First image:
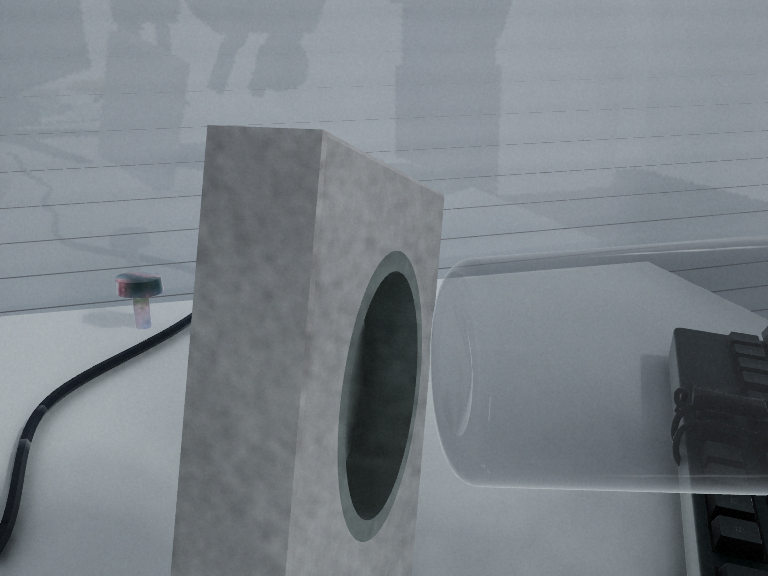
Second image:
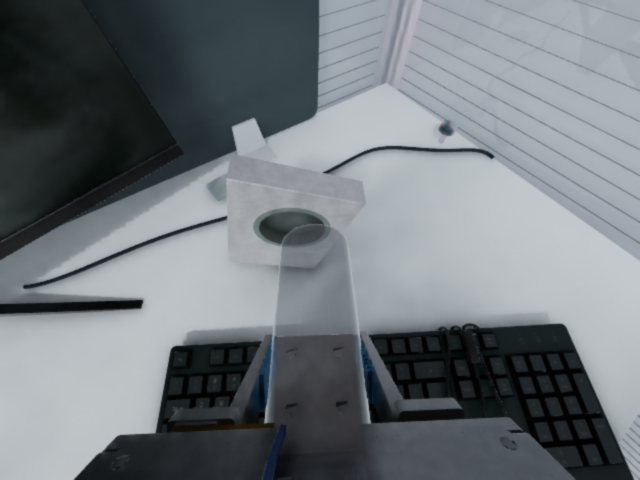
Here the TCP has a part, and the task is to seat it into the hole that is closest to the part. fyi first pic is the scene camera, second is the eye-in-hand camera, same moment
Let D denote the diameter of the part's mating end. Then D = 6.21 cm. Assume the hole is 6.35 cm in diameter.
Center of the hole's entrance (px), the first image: (386, 394)
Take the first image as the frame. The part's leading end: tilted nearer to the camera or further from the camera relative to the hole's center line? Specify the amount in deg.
5 degrees further
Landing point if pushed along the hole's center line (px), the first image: (408, 365)
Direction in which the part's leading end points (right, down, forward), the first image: [-0.94, 0.06, 0.33]
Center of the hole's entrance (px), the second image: (292, 230)
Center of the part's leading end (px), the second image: (314, 242)
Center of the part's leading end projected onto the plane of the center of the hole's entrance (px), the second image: (314, 230)
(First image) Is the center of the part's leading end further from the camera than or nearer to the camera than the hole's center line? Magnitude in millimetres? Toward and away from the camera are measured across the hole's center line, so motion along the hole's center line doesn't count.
19.7 mm further
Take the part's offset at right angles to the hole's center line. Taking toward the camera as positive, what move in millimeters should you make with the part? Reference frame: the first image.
19.7 mm
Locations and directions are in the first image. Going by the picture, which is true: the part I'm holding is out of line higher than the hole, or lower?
higher
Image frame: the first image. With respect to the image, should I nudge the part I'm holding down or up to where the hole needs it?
down
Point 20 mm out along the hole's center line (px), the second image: (292, 248)
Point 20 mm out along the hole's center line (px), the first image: (462, 403)
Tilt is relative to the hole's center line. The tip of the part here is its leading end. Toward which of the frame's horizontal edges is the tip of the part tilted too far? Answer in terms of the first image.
Toward the bottom edge
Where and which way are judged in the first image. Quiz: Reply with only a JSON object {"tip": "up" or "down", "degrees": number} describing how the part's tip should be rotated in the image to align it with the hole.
{"tip": "up", "degrees": 8}
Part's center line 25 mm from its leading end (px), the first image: (547, 369)
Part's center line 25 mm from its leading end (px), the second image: (315, 265)
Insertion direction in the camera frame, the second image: [-0.04, -0.88, 0.47]
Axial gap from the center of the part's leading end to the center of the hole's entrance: 14.0 mm
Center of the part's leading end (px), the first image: (456, 371)
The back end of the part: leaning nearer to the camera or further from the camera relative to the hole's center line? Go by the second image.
Nearer
